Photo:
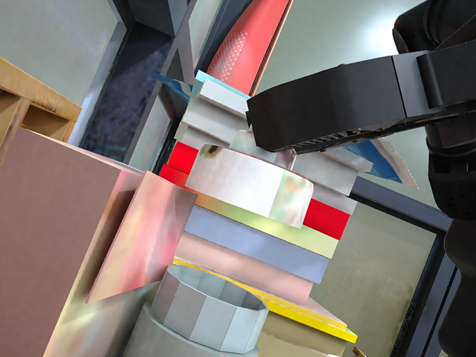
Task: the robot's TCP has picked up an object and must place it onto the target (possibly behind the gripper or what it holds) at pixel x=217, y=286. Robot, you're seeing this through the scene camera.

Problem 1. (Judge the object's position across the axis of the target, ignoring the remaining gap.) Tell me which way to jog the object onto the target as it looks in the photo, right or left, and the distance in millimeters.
Right, 4 millimeters
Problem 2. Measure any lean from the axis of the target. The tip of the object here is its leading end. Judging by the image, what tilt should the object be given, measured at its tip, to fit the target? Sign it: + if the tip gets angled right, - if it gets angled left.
-2°
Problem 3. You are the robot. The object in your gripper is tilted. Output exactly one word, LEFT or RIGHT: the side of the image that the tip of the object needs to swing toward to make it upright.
LEFT
